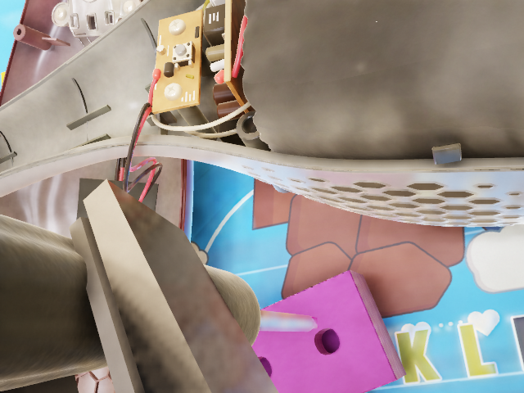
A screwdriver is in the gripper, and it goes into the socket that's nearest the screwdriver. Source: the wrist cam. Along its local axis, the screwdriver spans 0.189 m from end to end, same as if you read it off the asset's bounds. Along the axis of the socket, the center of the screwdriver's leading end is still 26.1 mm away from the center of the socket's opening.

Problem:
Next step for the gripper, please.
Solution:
Shift the screwdriver 3.2 mm left and 5.9 mm down in the image. Then guide it straight in.
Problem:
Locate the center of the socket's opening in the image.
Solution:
[326, 341]
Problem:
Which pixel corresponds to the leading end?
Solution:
[315, 324]
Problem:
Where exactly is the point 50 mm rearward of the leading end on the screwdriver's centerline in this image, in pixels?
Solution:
[261, 320]
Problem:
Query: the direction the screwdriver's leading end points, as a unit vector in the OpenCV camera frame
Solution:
[0.34, 0.21, 0.92]
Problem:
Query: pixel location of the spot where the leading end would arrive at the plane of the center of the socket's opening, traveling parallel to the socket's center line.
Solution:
[335, 324]
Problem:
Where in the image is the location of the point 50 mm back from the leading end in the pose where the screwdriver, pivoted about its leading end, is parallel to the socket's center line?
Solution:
[260, 323]
